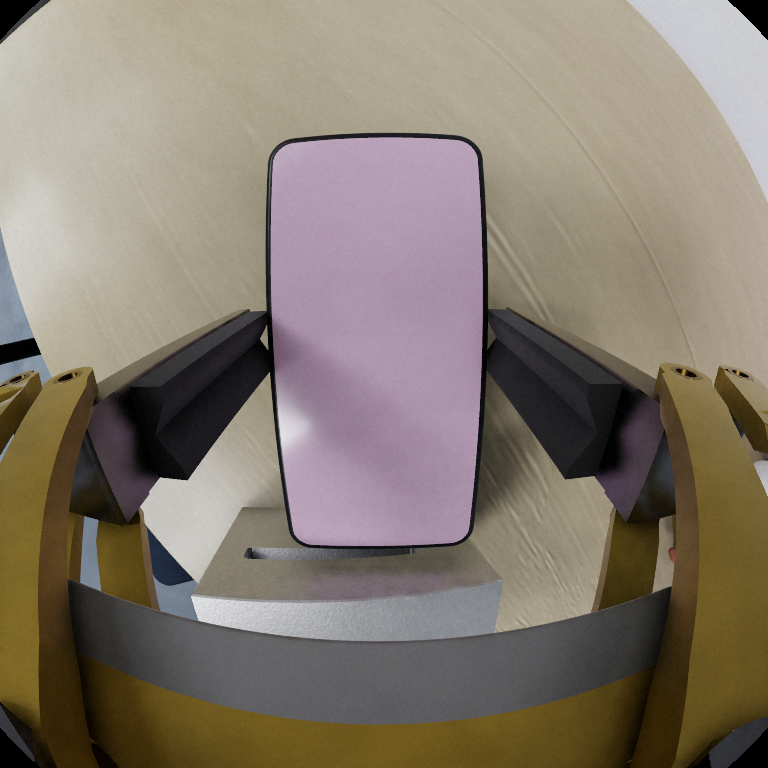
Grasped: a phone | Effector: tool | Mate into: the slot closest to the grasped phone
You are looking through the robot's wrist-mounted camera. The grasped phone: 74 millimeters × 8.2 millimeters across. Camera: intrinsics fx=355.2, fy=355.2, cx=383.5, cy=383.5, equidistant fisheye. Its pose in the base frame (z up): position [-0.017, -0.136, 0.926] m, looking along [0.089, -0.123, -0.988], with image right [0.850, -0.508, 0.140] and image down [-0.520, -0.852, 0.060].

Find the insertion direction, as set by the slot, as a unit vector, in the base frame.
[-0.51, -0.86, 0.00]
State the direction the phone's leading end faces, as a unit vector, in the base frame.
[-0.48, -0.87, -0.15]
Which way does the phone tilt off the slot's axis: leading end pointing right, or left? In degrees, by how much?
Right, 1.2°
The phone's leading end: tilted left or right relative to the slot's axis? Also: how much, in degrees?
Right, 1.2°
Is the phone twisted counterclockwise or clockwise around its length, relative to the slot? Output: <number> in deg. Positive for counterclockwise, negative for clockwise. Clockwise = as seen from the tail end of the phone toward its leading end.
-7.9
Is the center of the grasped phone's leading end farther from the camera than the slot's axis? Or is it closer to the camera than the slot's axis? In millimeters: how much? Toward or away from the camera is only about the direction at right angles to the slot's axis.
Closer, 7.0 mm
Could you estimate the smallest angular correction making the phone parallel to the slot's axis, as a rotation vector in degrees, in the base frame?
[-7, 4, -2]
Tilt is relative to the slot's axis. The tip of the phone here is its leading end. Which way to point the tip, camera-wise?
Toward the camera.
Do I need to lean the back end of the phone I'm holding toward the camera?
No.
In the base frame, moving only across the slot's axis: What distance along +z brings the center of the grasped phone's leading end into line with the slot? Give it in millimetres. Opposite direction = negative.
-7.9
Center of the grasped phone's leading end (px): [381, 545]
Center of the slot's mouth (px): [330, 553]
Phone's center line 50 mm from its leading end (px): [379, 432]
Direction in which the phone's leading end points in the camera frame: [0.01, 0.98, 0.21]
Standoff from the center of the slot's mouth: 7.3 mm
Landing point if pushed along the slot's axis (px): [381, 560]
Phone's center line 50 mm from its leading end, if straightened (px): [380, 426]
